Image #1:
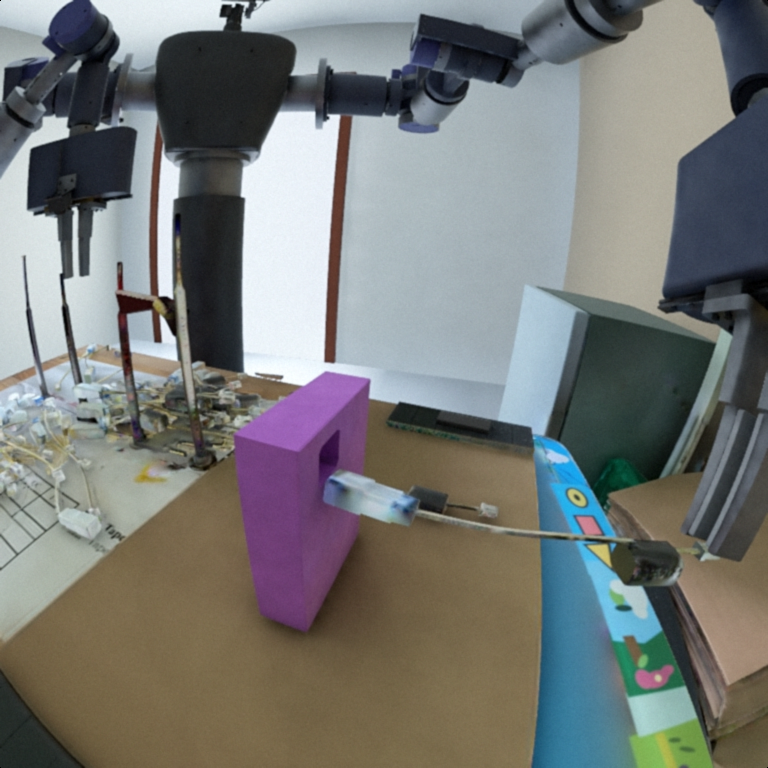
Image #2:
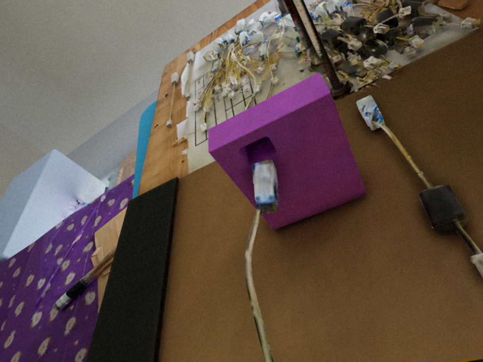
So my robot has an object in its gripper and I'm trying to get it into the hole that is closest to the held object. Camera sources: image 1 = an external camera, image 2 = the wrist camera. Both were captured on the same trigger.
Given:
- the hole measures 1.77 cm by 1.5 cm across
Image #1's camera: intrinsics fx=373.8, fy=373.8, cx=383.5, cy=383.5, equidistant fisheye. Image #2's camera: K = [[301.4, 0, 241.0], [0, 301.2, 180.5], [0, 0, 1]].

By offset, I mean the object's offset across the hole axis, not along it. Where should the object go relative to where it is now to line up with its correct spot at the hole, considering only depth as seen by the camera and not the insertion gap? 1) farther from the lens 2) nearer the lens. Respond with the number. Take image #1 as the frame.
2
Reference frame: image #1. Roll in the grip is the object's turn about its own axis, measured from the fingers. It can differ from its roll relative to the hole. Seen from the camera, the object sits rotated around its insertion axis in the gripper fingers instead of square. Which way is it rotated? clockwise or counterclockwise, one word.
counterclockwise
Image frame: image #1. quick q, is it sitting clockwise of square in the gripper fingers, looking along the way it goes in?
no
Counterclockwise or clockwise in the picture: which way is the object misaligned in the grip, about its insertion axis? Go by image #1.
counterclockwise
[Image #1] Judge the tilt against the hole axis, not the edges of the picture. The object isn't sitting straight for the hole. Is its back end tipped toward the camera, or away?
Toward
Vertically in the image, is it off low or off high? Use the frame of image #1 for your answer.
Low
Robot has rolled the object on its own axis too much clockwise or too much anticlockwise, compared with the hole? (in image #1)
clockwise
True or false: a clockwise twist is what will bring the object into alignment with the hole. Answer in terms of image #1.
False
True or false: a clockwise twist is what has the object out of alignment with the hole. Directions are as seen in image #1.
True
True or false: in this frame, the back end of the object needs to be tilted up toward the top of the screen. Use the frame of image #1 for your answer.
True
